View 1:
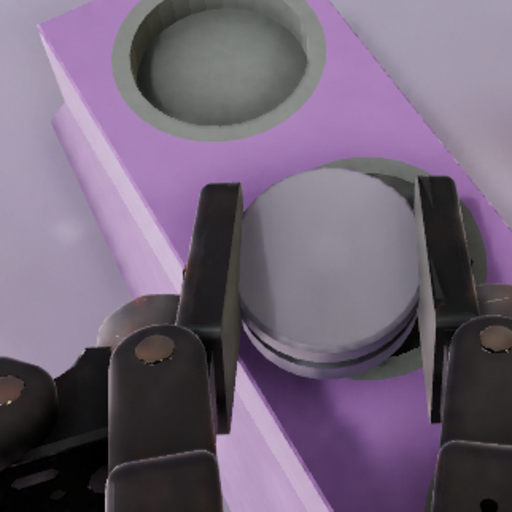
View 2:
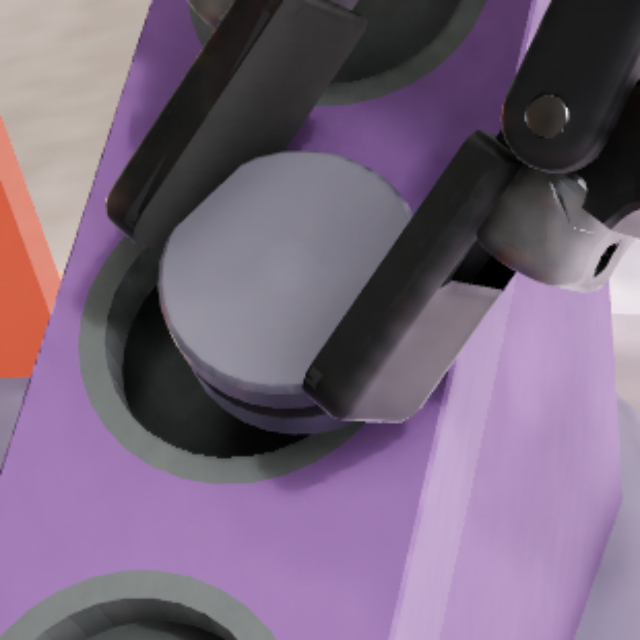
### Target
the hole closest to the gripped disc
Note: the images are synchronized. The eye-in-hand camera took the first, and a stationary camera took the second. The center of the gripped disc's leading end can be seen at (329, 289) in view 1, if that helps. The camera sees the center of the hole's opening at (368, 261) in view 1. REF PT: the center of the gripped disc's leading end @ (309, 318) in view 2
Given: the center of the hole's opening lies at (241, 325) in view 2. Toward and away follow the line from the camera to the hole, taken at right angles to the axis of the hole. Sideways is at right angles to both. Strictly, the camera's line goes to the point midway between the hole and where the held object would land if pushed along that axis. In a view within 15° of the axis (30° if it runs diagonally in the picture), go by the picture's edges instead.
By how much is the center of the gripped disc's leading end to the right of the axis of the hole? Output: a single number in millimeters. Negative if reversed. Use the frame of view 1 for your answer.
-7
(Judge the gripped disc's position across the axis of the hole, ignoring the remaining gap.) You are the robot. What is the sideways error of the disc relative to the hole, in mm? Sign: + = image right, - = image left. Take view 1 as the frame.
-7 mm
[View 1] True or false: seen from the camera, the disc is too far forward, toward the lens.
True
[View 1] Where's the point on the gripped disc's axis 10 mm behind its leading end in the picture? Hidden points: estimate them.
(329, 267)
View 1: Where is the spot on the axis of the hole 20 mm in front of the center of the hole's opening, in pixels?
(372, 213)
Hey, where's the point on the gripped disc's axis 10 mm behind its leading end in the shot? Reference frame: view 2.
(296, 285)
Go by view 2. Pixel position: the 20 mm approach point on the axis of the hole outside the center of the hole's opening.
(209, 258)
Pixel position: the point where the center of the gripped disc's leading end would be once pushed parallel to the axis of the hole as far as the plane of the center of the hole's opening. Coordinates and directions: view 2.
(312, 325)
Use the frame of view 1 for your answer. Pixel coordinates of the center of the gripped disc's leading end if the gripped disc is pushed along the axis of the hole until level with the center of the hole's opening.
(329, 294)
